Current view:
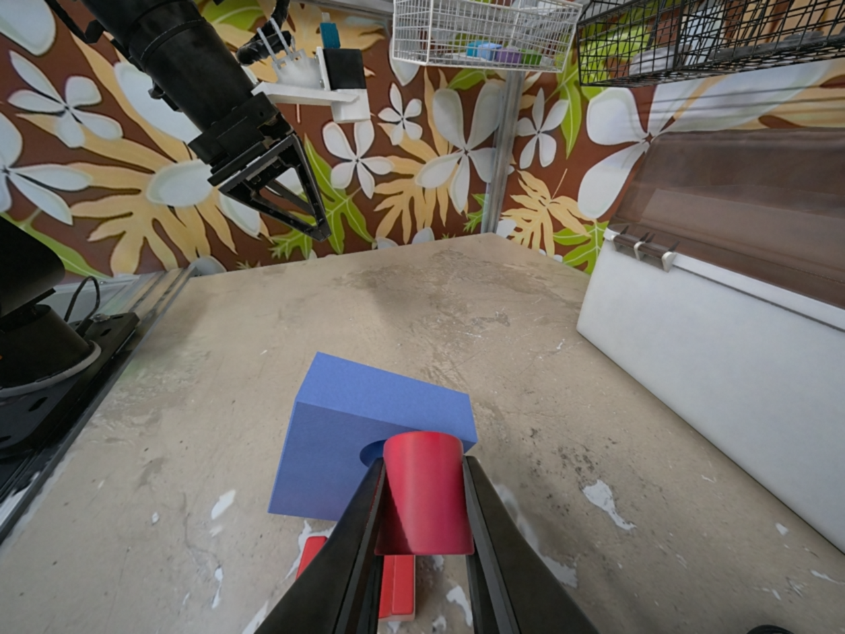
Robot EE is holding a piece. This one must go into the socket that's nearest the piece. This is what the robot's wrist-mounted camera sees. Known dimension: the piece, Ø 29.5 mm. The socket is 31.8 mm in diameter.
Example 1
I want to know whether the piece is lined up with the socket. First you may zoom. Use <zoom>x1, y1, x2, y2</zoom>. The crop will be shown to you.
<zoom>300, 300, 600, 600</zoom>
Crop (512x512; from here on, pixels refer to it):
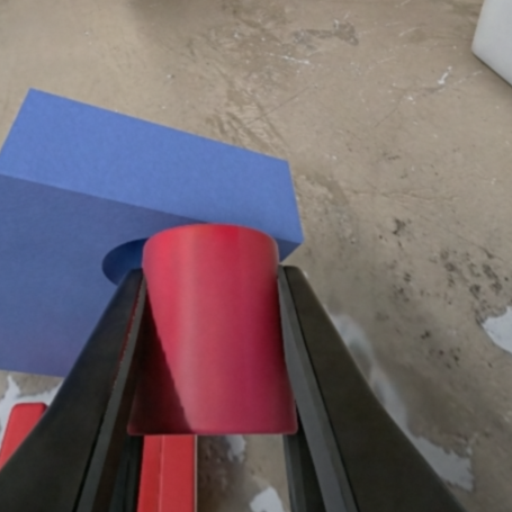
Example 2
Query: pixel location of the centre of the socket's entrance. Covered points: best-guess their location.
(163, 269)
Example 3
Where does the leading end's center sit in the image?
(210, 246)
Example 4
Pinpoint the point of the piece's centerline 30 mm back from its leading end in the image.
(212, 431)
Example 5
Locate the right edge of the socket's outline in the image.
(223, 269)
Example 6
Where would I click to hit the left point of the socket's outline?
(102, 268)
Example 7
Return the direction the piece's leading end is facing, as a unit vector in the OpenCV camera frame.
[-0.01, -0.72, 0.69]
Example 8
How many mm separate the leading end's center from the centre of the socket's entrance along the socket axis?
5.6 mm
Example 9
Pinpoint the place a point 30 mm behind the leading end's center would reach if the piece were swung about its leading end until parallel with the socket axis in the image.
(214, 427)
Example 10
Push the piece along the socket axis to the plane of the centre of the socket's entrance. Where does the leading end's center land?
(210, 222)
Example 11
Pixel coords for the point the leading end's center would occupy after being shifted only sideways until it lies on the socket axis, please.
(161, 292)
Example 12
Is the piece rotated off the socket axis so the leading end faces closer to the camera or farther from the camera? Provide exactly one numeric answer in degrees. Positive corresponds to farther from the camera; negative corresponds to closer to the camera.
-11
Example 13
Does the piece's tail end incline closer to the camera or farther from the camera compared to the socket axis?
farther
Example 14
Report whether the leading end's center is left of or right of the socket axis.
right
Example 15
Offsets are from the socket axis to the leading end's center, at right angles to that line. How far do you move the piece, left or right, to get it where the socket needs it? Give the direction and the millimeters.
11.3 mm left
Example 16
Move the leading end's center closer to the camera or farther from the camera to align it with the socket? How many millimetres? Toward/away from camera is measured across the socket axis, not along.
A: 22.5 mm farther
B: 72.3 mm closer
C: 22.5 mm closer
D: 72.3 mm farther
A
